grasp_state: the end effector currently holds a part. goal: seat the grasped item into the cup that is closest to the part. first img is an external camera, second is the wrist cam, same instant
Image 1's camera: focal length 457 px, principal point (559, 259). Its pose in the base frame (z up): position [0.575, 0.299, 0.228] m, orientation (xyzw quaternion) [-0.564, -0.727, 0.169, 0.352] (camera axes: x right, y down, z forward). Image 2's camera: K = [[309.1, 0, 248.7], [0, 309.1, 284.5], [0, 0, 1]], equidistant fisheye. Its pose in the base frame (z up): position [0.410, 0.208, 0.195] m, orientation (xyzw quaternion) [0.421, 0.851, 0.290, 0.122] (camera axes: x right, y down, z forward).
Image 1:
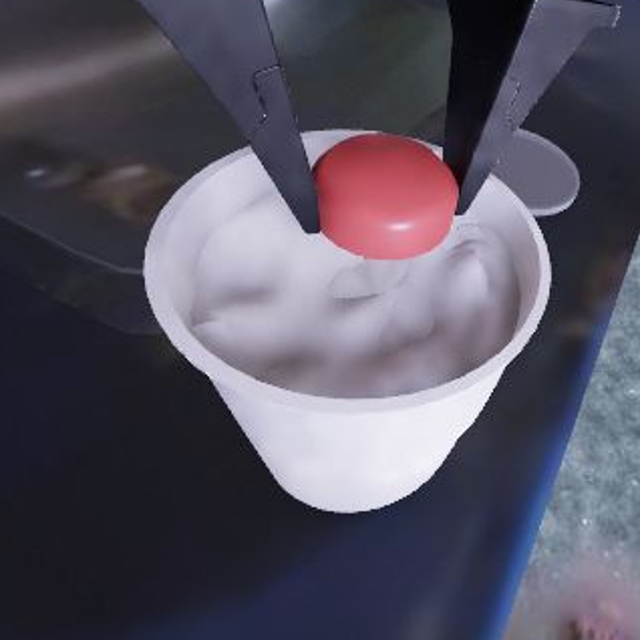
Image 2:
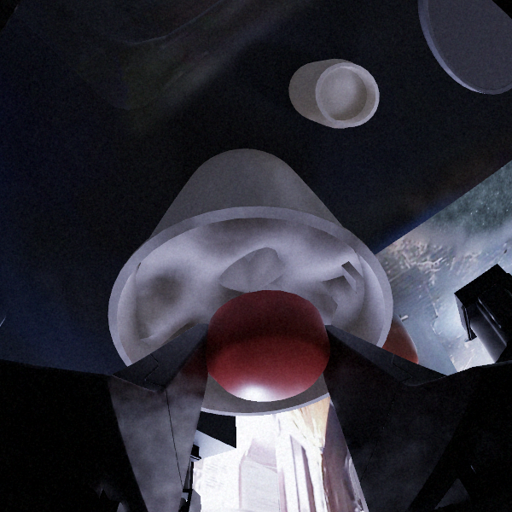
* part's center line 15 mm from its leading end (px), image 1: (389, 174)
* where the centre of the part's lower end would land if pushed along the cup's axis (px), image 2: (265, 328)
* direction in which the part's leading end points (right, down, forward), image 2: [-0.03, -0.61, 0.79]
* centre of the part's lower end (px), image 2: (266, 335)
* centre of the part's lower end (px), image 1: (386, 209)
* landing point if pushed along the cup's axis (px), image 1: (385, 217)
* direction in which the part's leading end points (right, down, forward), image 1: [-0.32, 0.63, 0.71]
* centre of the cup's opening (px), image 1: (379, 239)
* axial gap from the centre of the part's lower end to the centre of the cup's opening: 3.6 mm

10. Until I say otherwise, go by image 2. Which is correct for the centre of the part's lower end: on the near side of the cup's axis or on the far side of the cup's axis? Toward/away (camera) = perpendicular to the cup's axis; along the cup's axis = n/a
near side
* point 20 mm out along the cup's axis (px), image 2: (255, 388)
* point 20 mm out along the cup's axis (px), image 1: (383, 191)
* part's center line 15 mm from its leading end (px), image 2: (269, 369)

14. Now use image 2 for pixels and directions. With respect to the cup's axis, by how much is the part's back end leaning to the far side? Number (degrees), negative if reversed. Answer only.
1
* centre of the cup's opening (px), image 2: (252, 345)
